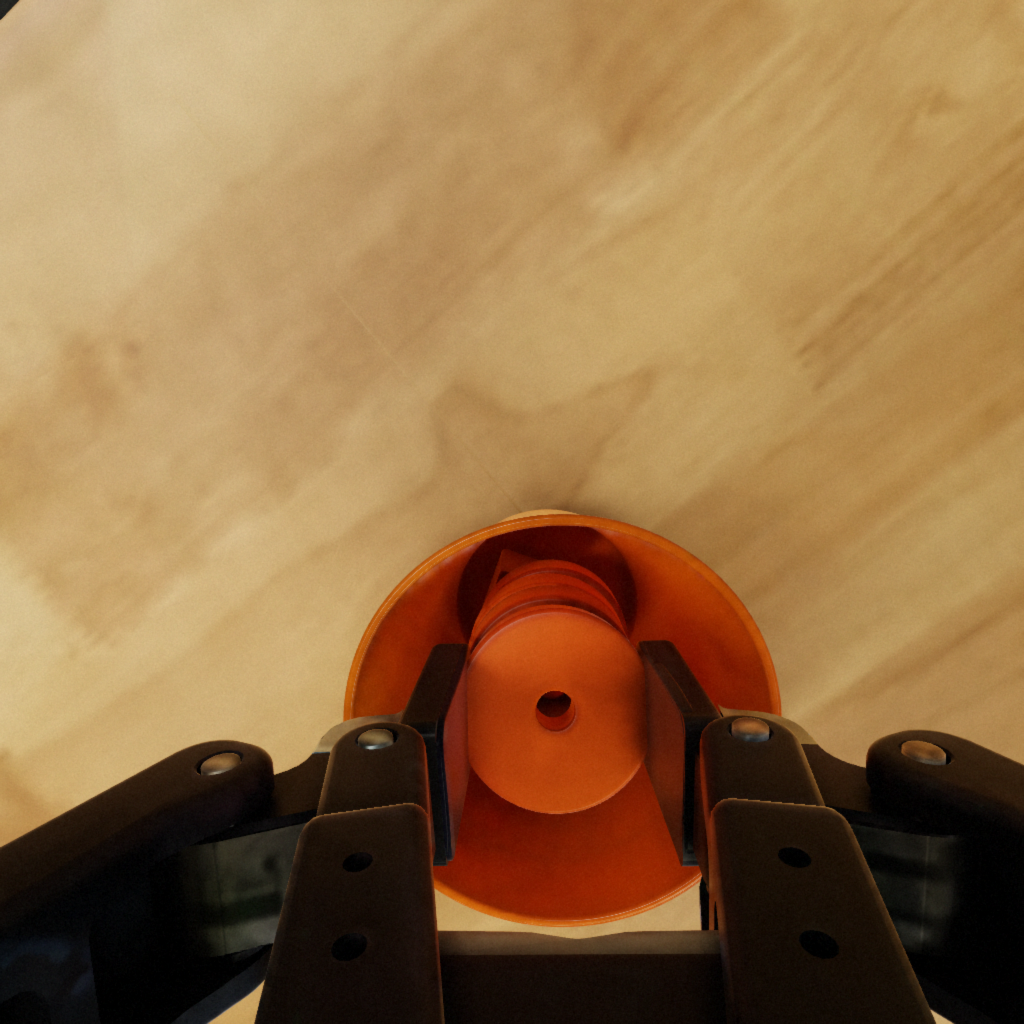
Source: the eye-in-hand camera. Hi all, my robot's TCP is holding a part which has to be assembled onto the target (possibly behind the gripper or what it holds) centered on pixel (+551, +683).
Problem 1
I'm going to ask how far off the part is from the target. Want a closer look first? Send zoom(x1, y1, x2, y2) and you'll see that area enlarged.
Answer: zoom(390, 510, 770, 890)
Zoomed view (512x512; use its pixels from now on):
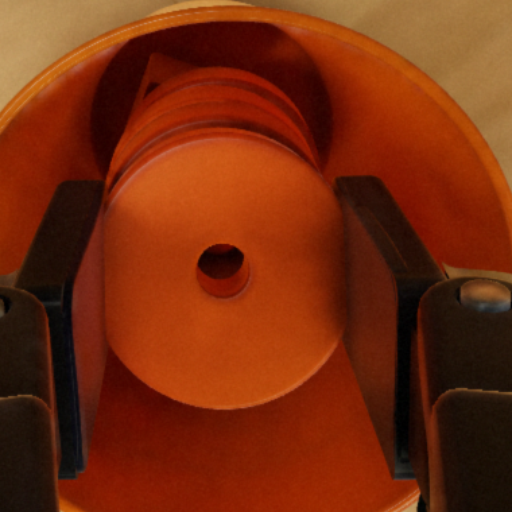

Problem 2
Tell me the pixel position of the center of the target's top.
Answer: (217, 233)

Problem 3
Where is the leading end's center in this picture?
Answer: (219, 254)

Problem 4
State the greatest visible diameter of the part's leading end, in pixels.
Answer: 257 px

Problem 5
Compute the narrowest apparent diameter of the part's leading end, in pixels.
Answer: 249 px

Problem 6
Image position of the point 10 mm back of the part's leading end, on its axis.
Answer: (221, 269)

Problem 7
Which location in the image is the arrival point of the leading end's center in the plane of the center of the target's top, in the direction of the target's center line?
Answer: (217, 233)

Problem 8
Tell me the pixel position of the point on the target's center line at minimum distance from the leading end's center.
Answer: (219, 253)

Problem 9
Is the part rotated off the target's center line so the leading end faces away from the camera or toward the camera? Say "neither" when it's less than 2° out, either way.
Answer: Away

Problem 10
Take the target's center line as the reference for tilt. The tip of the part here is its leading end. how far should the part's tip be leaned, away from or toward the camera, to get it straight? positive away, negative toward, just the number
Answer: -12°

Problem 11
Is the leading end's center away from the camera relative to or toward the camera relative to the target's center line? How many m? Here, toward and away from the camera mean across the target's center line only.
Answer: Away, 0.0001 m

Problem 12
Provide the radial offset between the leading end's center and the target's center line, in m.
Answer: 0.0001 m

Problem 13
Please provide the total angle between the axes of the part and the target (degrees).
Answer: 12°
